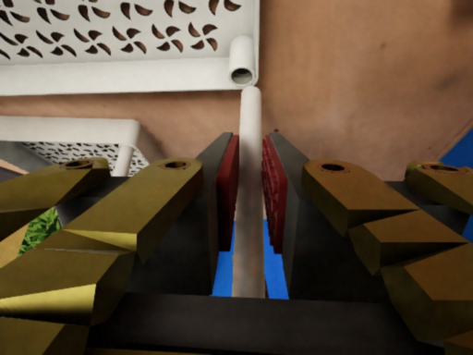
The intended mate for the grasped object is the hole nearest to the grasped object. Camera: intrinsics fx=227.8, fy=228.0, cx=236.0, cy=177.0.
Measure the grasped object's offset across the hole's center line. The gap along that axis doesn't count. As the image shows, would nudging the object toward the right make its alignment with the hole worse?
Yes

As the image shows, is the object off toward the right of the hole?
Yes

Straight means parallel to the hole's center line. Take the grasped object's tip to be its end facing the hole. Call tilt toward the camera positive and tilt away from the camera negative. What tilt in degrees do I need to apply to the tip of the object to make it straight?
+9°

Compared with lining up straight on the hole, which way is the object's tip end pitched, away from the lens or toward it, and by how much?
Away from the lens, 9°

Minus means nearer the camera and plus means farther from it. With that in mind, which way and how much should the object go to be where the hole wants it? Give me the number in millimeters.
-10 mm
